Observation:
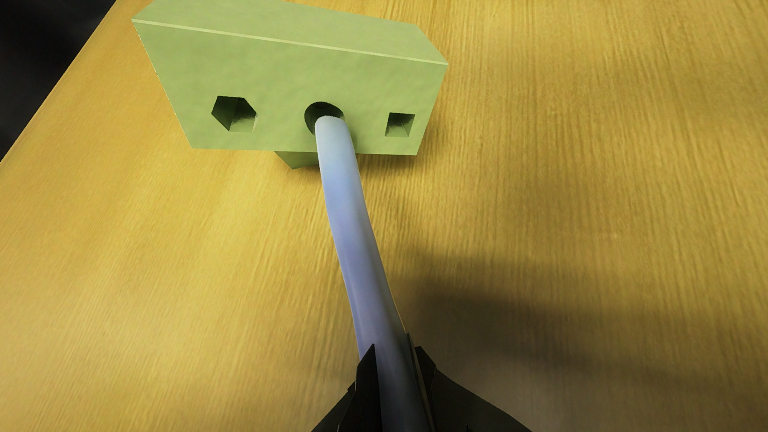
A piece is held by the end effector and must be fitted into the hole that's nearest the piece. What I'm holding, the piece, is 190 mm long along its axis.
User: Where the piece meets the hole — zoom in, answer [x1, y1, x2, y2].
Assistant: [260, 70, 440, 250]
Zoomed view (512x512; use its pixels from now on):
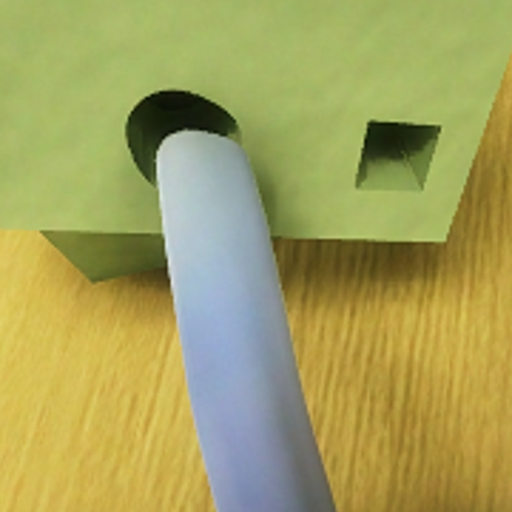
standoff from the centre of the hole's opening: 1 mm
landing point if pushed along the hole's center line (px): (197, 154)
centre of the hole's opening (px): (183, 144)
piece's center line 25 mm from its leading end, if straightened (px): (210, 266)
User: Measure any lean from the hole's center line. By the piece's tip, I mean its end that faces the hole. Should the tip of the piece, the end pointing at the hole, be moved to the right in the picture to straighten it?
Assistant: Yes
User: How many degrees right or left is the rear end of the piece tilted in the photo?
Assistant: 4° right.
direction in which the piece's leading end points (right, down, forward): [-0.26, -0.83, 0.50]
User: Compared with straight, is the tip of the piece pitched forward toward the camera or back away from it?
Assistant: The tip is pitched forward toward the camera.
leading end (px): (197, 159)
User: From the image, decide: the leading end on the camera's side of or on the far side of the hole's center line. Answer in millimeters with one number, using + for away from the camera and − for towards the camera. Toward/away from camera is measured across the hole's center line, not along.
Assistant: 2
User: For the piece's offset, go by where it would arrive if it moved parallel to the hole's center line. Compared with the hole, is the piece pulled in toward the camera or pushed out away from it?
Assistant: Pushed out
